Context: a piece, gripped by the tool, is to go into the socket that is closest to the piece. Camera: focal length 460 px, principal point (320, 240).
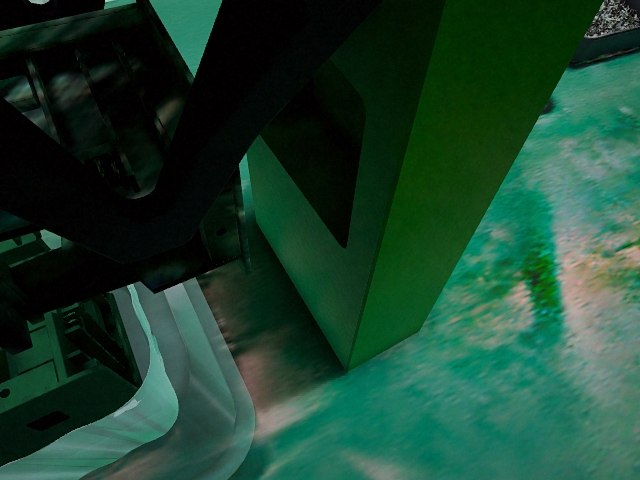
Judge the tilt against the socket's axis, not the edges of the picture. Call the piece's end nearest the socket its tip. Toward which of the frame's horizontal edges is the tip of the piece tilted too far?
Toward the bottom edge
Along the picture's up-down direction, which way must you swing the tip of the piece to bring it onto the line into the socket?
Upward
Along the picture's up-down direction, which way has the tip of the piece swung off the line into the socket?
Downward
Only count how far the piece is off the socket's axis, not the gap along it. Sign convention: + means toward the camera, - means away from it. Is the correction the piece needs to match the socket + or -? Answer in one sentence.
The correction is +.
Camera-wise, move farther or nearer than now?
Nearer
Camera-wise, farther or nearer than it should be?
Farther
